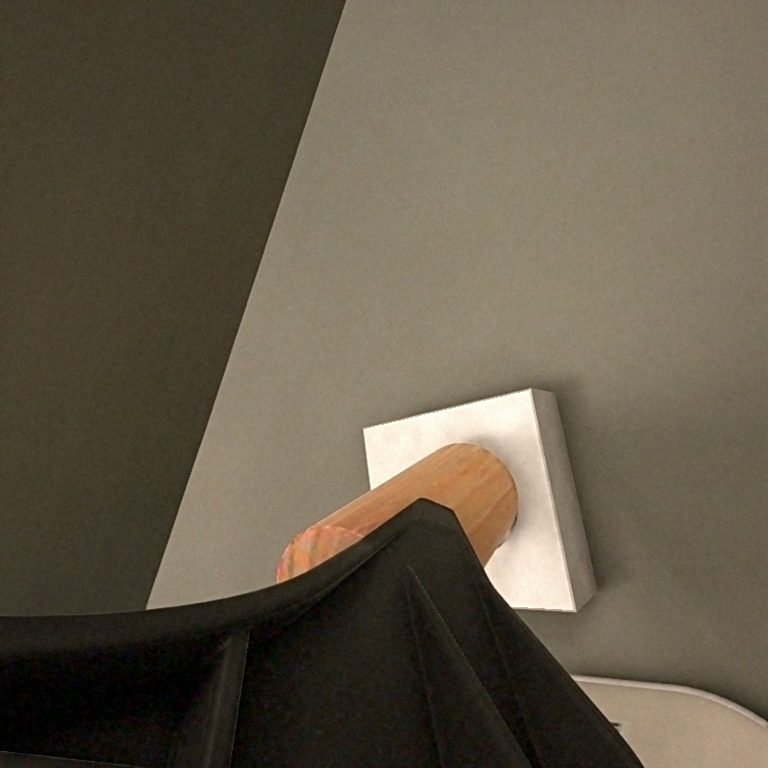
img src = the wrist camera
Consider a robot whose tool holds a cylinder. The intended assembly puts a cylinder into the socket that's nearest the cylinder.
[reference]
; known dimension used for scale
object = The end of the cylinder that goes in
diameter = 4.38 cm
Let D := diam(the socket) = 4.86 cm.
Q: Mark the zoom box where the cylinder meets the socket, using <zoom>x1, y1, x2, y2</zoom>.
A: <zoom>350, 400, 570, 620</zoom>
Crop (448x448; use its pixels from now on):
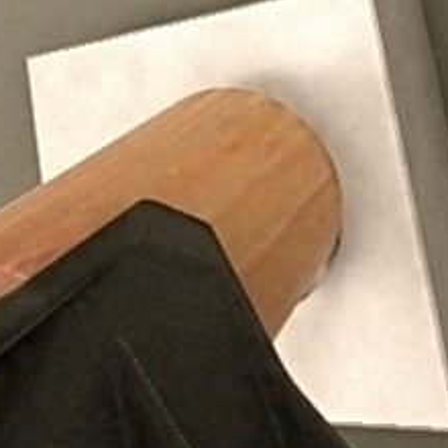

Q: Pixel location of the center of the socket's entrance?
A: (235,201)

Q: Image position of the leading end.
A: (236,190)

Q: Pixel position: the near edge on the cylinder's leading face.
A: (335,165)

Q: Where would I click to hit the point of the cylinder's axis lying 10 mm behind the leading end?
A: (219,206)

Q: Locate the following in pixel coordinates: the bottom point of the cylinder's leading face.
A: (272,291)

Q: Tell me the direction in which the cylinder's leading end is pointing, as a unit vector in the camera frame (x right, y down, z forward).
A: [0.48, -0.11, 0.87]

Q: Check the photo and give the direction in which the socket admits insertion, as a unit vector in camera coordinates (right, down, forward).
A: [0.63, 0.08, 0.78]

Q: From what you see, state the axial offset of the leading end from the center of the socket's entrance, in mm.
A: 9.4

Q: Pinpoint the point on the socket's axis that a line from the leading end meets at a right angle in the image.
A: (214,206)

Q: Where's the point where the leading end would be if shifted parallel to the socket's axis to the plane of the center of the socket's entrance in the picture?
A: (257,185)

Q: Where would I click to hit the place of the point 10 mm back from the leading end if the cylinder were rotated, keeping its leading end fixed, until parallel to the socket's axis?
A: (211,195)

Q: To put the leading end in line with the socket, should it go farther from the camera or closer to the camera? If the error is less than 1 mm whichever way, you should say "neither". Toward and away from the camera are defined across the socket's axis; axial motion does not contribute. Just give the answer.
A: Farther

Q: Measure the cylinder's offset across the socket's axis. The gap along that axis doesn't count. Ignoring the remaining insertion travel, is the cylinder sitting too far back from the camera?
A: No.

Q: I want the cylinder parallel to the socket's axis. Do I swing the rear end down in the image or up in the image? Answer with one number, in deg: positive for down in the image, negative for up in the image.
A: -13.7

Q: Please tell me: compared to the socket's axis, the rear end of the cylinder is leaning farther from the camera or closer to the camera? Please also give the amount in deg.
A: 5.9 degrees closer

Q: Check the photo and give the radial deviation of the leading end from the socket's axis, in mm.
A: 6.5
